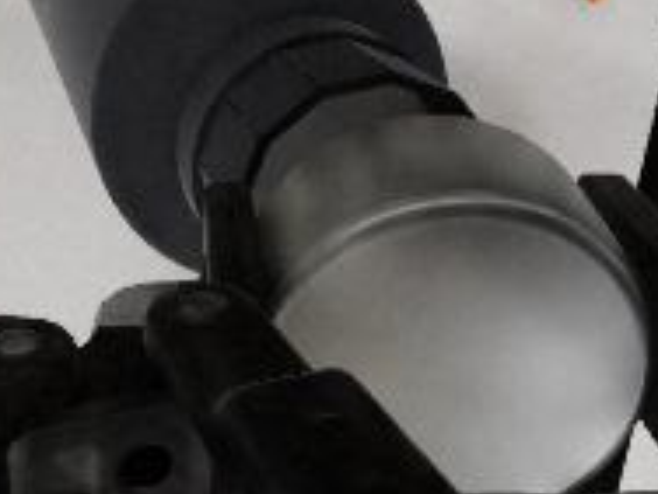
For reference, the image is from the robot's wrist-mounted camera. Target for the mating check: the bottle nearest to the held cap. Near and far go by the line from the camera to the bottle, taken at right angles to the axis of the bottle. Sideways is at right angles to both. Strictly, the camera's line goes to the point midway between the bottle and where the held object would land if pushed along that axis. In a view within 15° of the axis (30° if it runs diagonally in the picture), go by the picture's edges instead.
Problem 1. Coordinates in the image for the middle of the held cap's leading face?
(420, 279)
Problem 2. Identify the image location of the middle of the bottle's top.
(372, 212)
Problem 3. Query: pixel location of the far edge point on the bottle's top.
(456, 299)
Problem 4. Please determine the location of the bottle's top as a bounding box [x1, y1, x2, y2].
[232, 73, 503, 342]
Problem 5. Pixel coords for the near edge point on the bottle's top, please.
(279, 117)
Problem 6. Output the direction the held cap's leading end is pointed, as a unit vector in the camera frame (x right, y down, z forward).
[-0.01, -0.39, 0.92]
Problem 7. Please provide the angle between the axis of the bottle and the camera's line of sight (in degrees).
29.9°
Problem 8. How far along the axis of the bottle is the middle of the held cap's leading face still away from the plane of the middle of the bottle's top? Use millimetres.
17 mm
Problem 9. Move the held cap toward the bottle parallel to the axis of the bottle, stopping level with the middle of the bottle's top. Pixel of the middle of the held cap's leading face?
(376, 234)
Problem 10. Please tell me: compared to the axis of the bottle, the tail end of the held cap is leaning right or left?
Left
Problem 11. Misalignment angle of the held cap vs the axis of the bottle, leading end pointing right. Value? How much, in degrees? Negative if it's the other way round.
13.7
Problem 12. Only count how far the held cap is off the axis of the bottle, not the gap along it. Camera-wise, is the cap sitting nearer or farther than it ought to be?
farther
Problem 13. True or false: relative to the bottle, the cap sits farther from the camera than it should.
True
